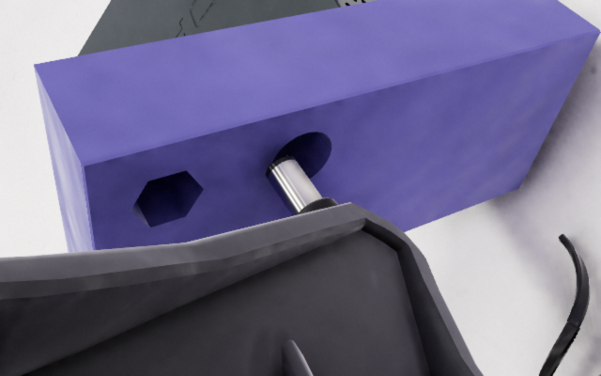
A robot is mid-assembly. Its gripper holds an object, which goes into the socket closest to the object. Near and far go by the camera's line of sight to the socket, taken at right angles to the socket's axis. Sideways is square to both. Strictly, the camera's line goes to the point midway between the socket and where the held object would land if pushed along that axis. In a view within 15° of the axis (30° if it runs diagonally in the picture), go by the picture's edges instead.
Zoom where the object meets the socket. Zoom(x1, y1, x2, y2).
zoom(130, 70, 340, 280)
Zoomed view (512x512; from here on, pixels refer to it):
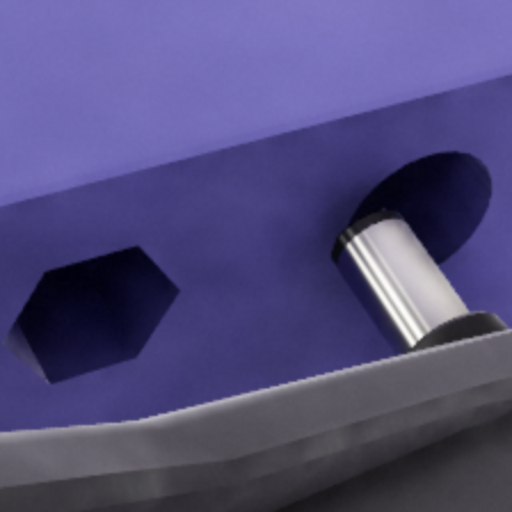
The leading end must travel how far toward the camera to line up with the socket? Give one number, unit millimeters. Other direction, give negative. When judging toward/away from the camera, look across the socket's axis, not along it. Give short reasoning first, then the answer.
Leading end at (364, 234), socket at (418, 219)
Gap along the axis ≈ 1.6 mm
Pushed straight in, it lands at (352, 219)
Its miss has a component of 40.1 px toward the camera
Scale that way ≈ 8.83 px/mm
Offset = 40.1 / 8.83 = 4.5 mm
Answer: -4.5
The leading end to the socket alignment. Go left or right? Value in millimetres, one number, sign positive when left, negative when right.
-3.5
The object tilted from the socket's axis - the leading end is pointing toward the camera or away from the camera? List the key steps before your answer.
If it were straight, the object would be seen about 53° from end-on
It's seen about 63° from end-on
Its tail end leans 63 - 53 = 10° away from the camera, so its leading end points toward the camera
Answer: Toward
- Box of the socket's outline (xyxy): [342, 152, 491, 284]
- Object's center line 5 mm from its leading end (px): (402, 290)
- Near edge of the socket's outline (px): (387, 176)
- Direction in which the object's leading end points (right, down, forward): [-0.52, -0.75, 0.42]
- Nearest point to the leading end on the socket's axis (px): (429, 234)
